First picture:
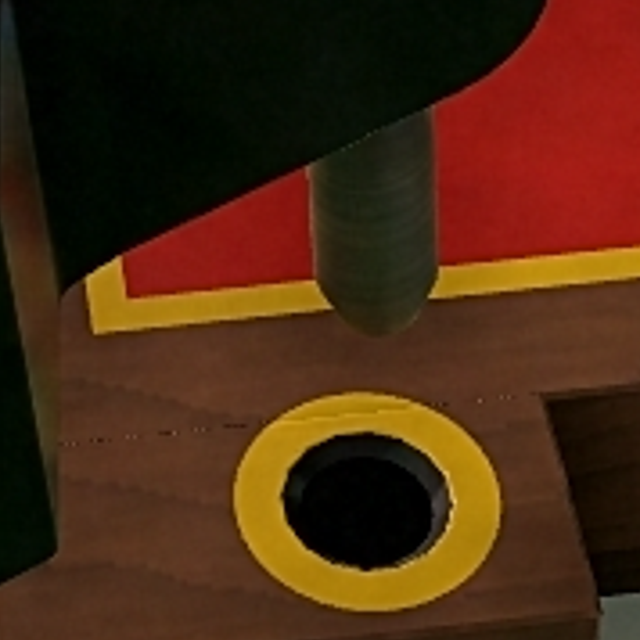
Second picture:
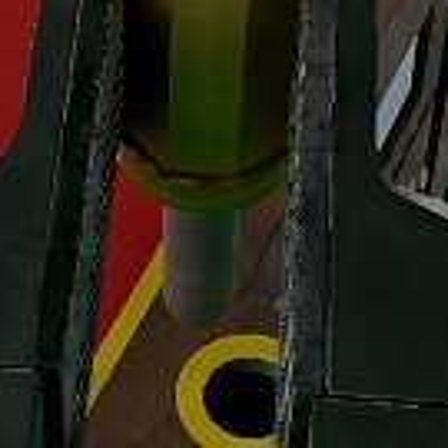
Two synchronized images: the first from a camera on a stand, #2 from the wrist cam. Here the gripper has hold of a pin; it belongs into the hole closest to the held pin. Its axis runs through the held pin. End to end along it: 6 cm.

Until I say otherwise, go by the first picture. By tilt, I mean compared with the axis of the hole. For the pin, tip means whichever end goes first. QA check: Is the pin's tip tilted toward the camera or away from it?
The tip is tilted 3° away from the camera.
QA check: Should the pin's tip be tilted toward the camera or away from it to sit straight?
The tip should be tilted 3° toward the camera.
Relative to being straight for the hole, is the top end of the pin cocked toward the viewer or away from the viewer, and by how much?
Toward the viewer, 3°
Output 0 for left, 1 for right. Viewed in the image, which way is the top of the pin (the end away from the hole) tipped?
0
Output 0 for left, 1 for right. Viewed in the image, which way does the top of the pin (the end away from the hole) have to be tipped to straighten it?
1
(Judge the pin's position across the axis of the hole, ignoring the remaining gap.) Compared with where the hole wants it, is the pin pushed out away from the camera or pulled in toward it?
Pushed out
